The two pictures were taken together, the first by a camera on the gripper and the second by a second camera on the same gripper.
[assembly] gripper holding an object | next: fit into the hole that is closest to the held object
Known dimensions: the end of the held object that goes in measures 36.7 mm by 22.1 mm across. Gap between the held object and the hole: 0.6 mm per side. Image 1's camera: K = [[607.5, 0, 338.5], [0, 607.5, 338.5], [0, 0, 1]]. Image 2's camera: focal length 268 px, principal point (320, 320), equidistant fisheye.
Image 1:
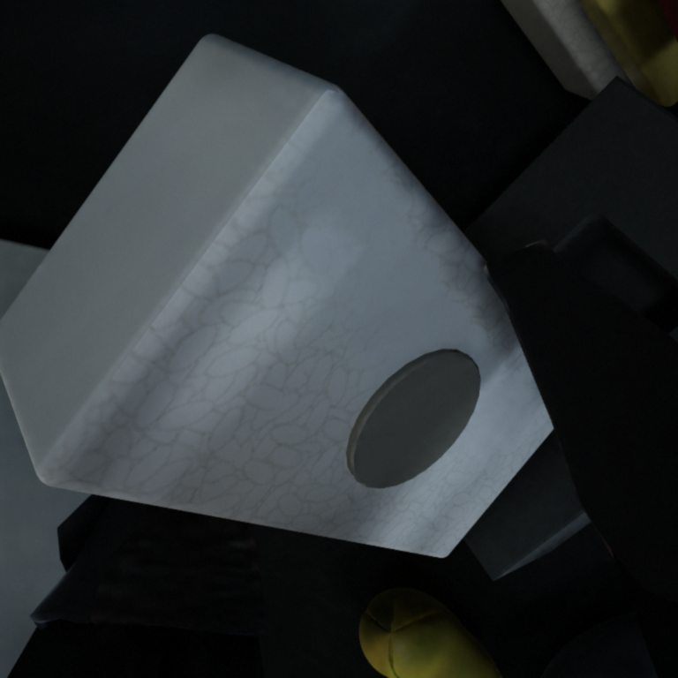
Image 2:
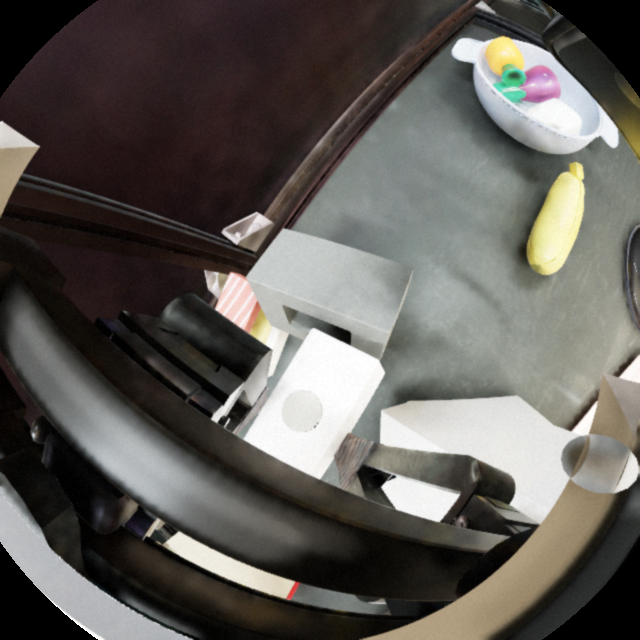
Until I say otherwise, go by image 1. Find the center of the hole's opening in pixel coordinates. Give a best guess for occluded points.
(555, 334)

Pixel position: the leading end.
(469, 432)

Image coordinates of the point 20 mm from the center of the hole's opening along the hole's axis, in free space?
(518, 312)

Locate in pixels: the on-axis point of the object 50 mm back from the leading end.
(286, 324)

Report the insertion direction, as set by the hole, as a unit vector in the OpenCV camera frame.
[0.55, 0.15, 0.82]

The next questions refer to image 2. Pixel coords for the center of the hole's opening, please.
(317, 328)

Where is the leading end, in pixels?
(350, 349)

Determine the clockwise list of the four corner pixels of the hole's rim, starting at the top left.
(281, 304), (351, 331), (350, 350), (289, 325)

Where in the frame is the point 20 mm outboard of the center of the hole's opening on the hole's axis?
(299, 361)

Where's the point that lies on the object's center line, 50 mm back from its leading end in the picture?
(295, 439)

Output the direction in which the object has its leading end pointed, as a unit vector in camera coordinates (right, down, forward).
[0.52, -0.83, 0.20]

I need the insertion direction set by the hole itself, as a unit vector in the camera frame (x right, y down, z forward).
[0.44, -0.81, 0.39]

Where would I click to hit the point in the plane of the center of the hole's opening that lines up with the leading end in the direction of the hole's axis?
(354, 339)

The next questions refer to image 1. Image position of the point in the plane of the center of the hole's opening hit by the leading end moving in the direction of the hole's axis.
(482, 433)

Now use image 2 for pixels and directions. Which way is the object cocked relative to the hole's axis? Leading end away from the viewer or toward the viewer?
Toward

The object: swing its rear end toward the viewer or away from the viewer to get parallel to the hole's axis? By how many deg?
Toward, 11°

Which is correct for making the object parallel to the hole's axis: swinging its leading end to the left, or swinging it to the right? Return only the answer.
Left

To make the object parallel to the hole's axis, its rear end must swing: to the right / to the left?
Right

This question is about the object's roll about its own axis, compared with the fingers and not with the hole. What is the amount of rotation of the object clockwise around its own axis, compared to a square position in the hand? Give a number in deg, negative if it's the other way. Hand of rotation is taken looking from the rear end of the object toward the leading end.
-34

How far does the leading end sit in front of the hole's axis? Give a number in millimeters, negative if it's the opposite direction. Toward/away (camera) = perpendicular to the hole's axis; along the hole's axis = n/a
9.0

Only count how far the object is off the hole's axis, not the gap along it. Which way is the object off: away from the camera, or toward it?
toward

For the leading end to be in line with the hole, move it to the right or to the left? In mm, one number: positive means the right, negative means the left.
-19.4

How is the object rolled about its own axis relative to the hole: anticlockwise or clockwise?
Anticlockwise

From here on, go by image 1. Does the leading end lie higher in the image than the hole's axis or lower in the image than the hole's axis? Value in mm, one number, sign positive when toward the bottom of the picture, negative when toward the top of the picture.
20.0

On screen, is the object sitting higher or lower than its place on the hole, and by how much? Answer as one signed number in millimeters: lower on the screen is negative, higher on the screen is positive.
-20.0 mm
